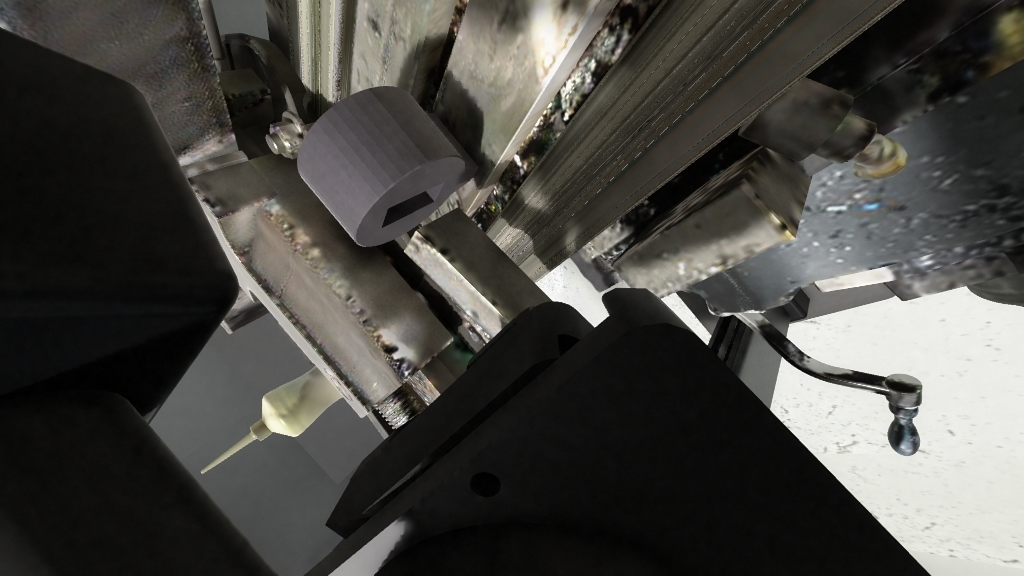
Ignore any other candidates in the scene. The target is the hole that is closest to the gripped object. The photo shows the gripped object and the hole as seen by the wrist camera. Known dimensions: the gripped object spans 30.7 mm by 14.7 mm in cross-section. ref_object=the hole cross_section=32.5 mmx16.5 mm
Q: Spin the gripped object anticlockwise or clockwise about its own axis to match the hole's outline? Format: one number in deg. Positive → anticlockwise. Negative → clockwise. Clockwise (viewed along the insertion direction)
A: 13

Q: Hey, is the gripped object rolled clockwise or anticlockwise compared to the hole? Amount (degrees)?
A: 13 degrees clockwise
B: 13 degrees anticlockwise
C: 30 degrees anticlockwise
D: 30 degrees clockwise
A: A

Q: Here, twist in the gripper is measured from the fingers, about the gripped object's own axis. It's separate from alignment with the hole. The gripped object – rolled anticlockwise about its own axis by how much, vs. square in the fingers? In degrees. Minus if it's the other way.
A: 25

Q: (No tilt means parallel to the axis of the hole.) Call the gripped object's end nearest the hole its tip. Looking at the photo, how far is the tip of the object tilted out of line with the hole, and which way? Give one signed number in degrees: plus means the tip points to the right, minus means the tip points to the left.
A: -6°

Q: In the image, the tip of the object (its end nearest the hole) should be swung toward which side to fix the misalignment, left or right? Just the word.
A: right

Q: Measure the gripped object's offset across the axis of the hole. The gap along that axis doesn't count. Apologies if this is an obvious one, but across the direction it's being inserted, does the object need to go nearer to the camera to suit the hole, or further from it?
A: further
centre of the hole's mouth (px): [413, 204]
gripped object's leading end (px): [432, 227]
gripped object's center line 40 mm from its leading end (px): [496, 291]
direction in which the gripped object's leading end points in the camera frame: [-0.71, -0.70, -0.04]
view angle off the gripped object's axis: 76 degrees
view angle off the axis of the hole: 71 degrees
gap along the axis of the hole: 15 mm
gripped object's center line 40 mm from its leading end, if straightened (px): [489, 297]
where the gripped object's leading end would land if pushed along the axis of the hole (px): [410, 201]
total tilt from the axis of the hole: 6 degrees
